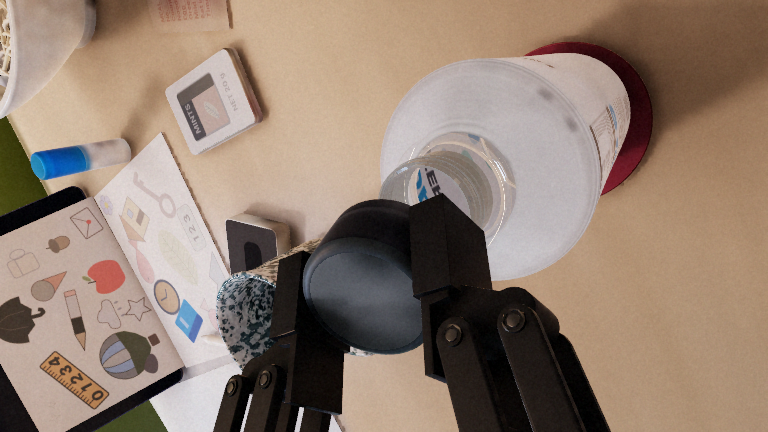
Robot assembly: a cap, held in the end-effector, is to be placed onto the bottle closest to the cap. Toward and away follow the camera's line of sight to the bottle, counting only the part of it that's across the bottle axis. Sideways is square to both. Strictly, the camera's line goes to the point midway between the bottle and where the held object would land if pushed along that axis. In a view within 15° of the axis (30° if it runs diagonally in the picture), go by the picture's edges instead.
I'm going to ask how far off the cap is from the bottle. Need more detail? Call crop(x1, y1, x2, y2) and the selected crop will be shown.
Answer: crop(280, 130, 540, 390)
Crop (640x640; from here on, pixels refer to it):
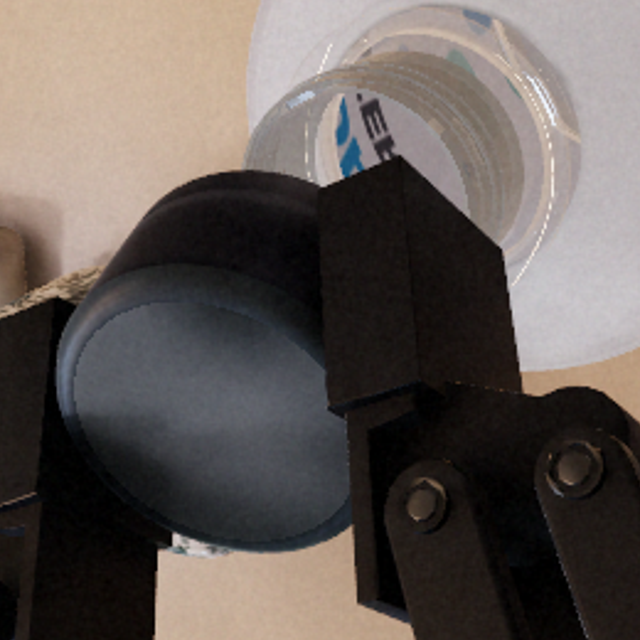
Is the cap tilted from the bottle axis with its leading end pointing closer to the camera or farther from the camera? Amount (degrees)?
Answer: 0°
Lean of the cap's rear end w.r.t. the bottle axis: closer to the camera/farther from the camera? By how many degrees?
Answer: 0°
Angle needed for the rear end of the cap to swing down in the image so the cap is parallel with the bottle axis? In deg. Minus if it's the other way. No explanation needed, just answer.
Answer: -15
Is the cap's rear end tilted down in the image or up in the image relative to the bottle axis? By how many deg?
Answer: 15° down
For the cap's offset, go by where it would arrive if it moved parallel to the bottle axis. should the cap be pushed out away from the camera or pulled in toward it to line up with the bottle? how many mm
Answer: pulled in toward the camera, 10.6 mm
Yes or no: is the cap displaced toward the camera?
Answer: No
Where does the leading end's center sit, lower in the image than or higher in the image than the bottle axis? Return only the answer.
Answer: lower
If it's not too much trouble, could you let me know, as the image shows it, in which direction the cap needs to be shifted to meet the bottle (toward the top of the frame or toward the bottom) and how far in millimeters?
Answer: Toward the top of the frame, 3.5 mm
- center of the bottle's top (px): [350, 207]
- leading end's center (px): [274, 309]
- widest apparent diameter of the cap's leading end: 321 px
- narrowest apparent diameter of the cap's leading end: 251 px
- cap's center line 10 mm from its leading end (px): [241, 372]
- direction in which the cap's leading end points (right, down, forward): [0.30, -0.49, 0.82]
